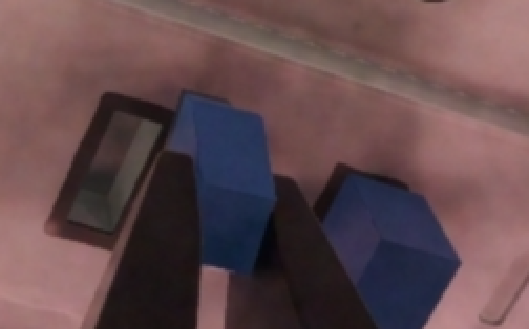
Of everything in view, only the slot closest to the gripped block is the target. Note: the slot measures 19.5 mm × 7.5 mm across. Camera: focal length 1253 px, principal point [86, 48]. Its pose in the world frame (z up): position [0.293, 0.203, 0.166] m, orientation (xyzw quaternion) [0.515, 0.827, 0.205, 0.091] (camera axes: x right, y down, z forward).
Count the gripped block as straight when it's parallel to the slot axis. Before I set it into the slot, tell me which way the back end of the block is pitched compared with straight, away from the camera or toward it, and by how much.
Toward the camera by 11°
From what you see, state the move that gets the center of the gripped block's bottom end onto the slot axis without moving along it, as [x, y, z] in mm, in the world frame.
[8.7, -6.1, 0.0]
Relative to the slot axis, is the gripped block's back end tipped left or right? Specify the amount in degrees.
5° right
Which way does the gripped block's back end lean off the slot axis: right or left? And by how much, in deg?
5° right
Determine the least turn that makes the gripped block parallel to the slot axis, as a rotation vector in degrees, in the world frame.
[-2, 12, 0]
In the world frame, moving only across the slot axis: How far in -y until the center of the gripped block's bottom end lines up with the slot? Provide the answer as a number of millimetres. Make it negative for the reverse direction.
6.1
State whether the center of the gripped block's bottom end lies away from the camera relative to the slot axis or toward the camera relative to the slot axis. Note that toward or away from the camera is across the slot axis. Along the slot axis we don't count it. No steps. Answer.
Toward
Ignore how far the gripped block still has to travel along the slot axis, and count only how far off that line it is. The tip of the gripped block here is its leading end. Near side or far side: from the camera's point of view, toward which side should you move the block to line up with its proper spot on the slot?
Far side
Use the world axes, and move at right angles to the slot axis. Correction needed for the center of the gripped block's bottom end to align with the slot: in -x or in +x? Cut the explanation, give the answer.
+x
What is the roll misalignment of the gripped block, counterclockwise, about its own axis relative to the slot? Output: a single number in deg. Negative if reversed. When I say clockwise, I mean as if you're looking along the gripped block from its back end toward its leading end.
5
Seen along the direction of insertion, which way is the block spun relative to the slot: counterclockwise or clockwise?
It's spun counterclockwise.
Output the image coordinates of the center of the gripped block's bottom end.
[185, 157]
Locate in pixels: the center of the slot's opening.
[114, 174]
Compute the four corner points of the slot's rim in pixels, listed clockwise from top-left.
[114, 109], [165, 125], [113, 236], [64, 222]
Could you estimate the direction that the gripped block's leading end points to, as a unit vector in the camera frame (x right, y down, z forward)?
[-0.11, -0.24, 0.96]
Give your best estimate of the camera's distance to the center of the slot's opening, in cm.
17.7 cm
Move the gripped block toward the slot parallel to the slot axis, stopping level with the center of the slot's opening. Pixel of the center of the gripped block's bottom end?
[181, 141]
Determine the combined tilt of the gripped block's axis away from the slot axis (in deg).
12
